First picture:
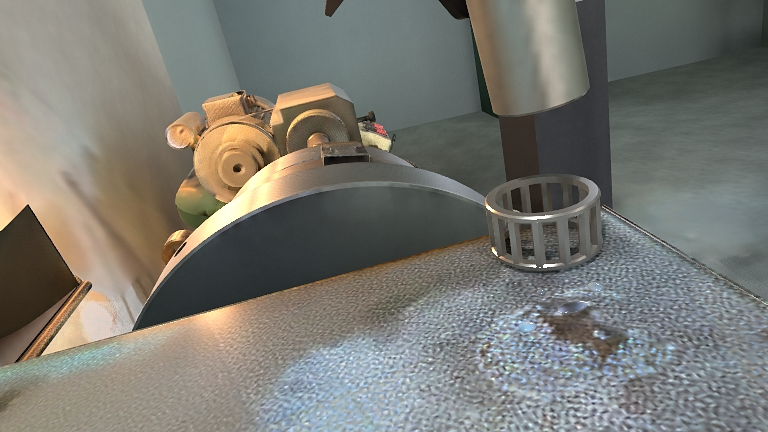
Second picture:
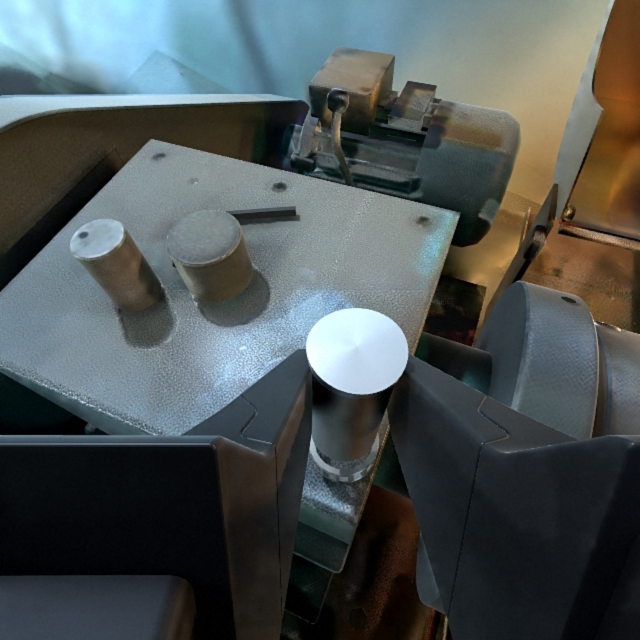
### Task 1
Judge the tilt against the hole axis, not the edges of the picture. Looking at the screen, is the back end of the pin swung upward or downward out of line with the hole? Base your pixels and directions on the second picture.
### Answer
upward

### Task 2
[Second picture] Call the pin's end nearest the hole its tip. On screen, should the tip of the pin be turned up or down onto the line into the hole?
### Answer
up

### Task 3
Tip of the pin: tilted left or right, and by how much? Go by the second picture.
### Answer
Left by 4°

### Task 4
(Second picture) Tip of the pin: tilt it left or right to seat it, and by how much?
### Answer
Right by 4°

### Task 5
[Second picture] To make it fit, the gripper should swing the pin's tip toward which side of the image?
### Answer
Right

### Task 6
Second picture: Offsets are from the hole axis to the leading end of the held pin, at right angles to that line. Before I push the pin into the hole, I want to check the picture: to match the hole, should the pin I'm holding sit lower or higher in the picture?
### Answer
higher

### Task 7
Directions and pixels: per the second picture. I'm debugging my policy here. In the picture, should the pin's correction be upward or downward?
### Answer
Upward
